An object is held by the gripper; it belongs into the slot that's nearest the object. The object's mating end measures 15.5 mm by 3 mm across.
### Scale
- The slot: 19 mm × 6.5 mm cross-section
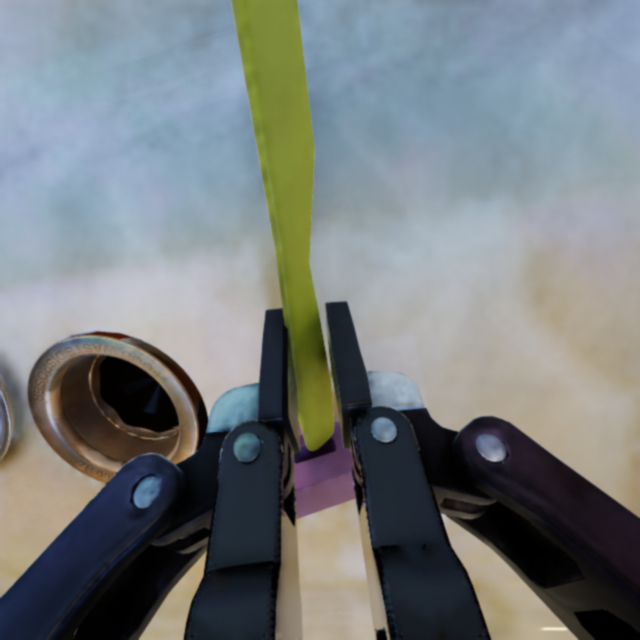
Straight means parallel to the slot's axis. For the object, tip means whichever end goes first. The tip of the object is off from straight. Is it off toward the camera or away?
toward
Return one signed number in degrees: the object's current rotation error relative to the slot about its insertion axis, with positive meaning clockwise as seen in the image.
-28
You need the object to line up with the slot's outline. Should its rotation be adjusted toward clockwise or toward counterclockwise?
It should be adjusted toward clockwise.
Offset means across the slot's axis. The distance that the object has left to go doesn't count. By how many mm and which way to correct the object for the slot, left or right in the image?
3.6 mm left
